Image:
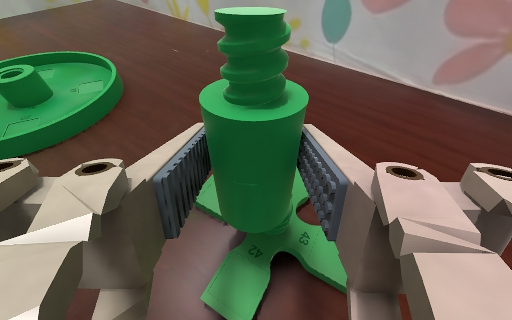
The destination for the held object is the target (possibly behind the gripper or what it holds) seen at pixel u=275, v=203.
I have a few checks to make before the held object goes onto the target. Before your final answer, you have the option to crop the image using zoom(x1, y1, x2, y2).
zoom(130, 100, 310, 280)
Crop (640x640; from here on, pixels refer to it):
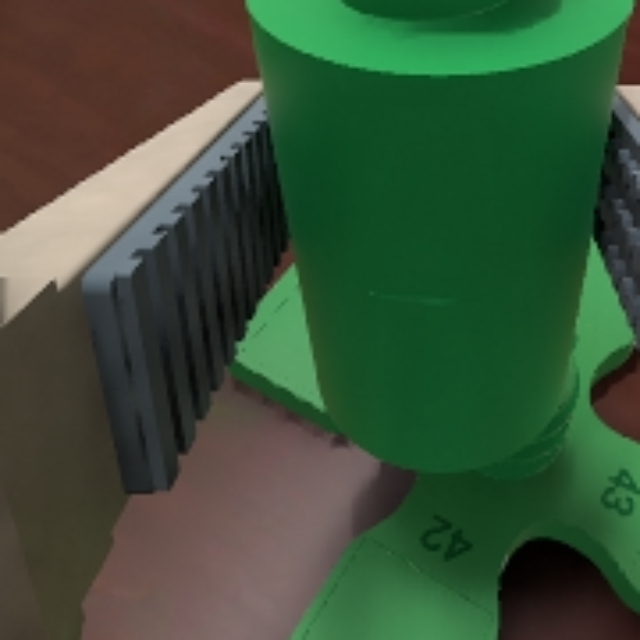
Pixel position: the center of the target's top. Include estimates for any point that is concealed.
[517, 368]
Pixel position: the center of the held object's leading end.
[441, 358]
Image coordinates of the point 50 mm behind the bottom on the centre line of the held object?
[441, 108]
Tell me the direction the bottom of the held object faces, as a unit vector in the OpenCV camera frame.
[0.00, 0.75, 0.66]
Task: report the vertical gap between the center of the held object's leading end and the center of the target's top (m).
0.012 m
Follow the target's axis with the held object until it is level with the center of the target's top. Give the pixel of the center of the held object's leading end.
[441, 390]
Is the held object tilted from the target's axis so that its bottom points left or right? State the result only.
Right
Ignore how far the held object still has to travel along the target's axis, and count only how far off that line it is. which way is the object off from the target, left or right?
left
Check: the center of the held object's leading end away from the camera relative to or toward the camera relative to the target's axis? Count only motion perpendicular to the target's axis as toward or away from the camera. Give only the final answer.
Toward
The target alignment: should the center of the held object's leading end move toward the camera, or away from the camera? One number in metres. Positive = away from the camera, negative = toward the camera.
0.006
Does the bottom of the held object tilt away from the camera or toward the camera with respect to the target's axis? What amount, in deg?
Toward, 8°
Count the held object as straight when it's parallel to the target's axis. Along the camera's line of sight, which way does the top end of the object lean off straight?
Away from the camera
